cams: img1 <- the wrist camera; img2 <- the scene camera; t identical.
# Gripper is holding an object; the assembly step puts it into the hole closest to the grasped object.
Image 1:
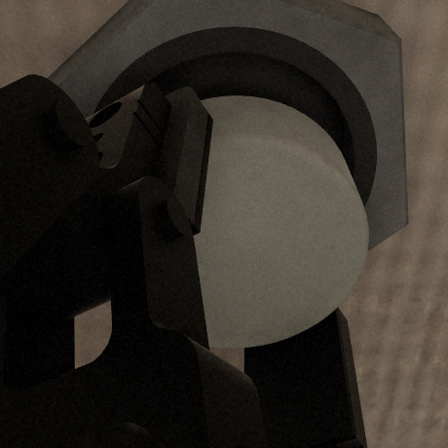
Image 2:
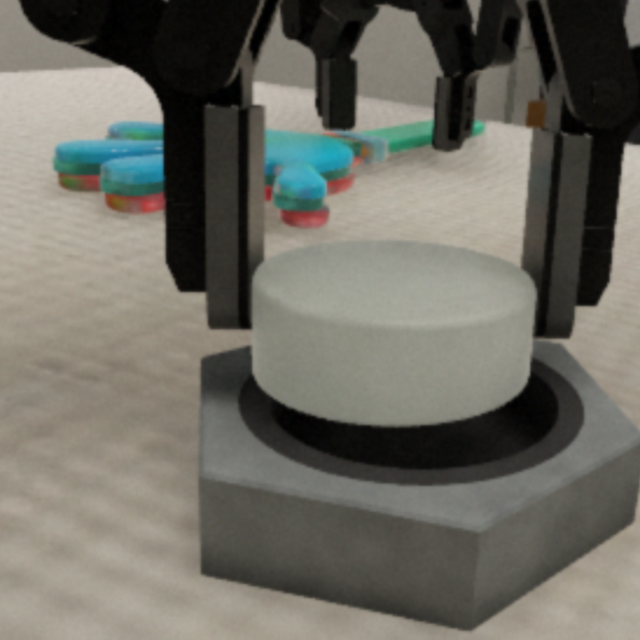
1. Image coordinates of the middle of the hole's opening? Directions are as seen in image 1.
(231, 174)
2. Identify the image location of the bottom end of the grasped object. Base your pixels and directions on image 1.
(233, 204)
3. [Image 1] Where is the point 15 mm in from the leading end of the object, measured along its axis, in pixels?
(238, 245)
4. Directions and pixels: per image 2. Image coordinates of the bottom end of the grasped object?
(394, 367)
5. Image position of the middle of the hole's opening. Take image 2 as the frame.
(417, 395)
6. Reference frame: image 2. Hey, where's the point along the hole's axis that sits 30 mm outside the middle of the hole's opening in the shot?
(427, 241)
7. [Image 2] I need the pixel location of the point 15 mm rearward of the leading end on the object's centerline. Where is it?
(397, 291)
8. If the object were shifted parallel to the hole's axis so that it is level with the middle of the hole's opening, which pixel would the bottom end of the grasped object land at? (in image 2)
(393, 388)
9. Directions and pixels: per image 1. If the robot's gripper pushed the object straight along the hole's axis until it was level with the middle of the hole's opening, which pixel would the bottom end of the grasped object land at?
(232, 194)
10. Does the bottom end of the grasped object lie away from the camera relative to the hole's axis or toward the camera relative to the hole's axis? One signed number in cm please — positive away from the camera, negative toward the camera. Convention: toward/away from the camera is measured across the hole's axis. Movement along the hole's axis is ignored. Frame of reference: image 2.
0.22
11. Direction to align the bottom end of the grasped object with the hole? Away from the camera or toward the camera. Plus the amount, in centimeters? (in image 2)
Toward, 0.22 cm
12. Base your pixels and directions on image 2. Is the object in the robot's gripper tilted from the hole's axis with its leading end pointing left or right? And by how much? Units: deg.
Right, 1.0 degrees
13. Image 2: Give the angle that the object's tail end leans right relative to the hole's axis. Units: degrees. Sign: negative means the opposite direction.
-1.0
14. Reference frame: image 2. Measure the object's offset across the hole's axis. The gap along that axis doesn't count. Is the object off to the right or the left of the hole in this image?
The left
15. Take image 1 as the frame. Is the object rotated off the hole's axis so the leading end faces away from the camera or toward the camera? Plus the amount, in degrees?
Toward, 1.5 degrees
